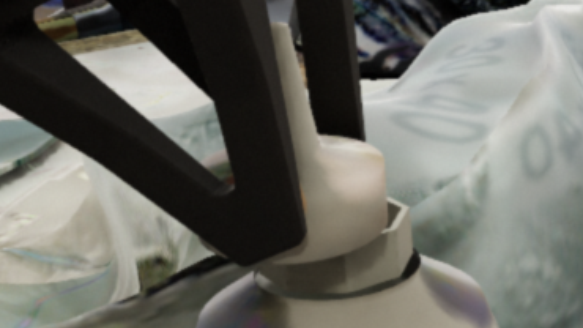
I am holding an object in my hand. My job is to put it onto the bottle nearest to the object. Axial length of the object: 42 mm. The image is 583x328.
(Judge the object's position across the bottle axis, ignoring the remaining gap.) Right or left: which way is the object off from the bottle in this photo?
It's off to the left.
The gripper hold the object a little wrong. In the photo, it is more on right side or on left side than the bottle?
Left side
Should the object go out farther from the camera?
Yes
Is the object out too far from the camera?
No
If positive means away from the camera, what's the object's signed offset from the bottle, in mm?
-11.4 mm
